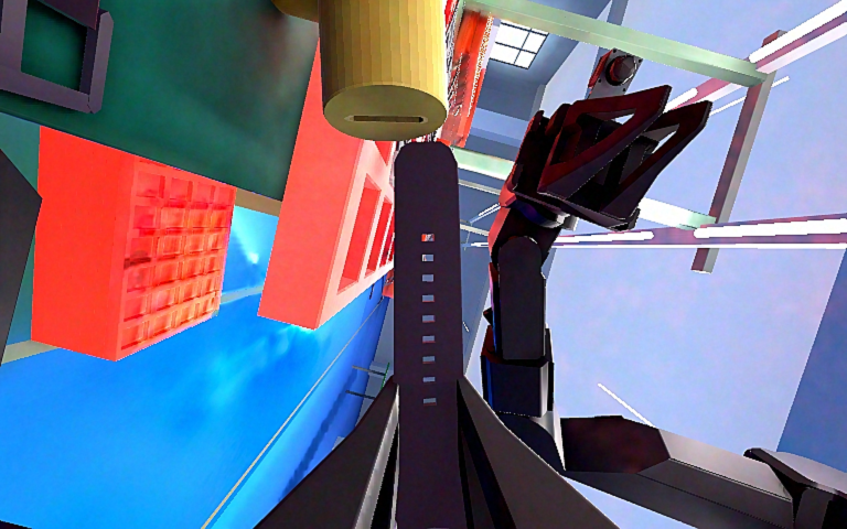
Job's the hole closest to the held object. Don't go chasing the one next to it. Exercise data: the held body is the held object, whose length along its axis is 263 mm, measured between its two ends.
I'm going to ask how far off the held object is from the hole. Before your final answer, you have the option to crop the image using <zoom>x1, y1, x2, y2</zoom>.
<zoom>270, 20, 600, 350</zoom>
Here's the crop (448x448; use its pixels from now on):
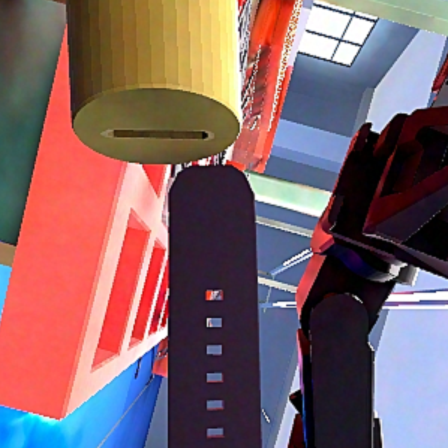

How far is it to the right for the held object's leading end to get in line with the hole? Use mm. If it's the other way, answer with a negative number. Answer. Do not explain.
-11.6

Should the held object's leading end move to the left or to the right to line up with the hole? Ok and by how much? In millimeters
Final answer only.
11.6 mm left

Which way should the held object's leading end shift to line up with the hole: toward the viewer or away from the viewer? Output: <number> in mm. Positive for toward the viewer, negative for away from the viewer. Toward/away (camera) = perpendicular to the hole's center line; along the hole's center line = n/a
+4.7

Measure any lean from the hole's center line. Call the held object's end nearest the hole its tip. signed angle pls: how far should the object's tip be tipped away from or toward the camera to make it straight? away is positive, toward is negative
-1.6°

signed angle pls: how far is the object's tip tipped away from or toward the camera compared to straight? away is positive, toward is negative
+1.6°
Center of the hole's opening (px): [158, 134]
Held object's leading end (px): [211, 166]
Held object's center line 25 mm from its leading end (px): [214, 273]
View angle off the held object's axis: 67.8 deg

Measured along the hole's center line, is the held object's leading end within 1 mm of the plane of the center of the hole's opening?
No
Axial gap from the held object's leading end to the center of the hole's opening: 5.6 mm
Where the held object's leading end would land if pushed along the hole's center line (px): [210, 142]
